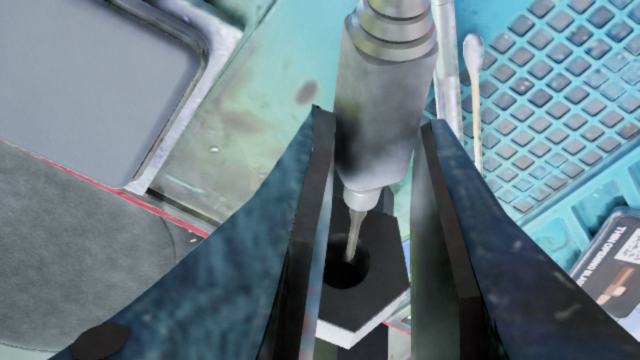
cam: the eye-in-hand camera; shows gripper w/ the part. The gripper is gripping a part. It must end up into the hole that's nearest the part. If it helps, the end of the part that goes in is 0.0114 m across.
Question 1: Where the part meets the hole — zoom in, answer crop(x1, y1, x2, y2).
crop(240, 170, 420, 350)
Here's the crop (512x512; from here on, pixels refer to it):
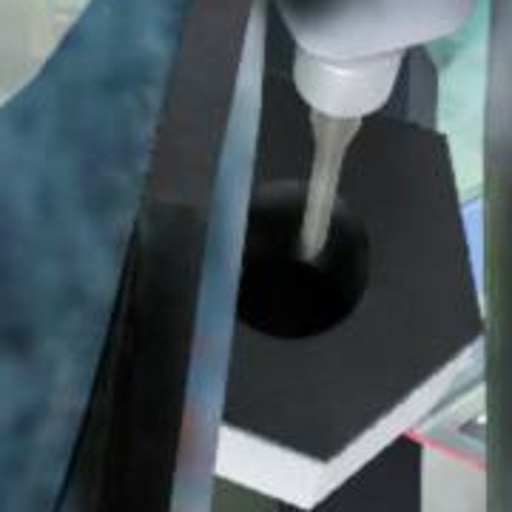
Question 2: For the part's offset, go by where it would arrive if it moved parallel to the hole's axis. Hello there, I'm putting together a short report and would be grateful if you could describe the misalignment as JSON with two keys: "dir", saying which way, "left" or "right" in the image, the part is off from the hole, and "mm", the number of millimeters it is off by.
{"dir": "right", "mm": 1.6}
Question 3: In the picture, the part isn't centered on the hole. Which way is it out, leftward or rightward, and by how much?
Rightward, 1.6 mm
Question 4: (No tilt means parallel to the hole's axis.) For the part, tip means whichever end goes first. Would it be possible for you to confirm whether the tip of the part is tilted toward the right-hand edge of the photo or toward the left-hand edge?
It is tilted toward the left-hand edge.
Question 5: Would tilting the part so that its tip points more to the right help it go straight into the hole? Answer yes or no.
yes
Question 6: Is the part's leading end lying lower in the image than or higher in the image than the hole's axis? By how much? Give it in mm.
Lower, 0.8 mm
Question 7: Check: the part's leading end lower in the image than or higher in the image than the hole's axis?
Lower
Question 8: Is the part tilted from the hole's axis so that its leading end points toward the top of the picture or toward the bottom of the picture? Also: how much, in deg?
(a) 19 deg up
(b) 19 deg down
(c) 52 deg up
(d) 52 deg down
b
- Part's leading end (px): (311, 251)
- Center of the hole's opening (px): (291, 258)
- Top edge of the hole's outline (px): (290, 179)
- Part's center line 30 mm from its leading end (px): (349, 42)
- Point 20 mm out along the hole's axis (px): (295, 210)
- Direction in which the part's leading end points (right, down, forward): [-0.06, 0.60, 0.80]
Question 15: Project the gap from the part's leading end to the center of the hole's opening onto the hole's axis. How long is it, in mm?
Unclear when looking along the axis: about 0 to 12 mm. A look from the side would settle it.
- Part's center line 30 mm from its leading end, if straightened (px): (322, 169)
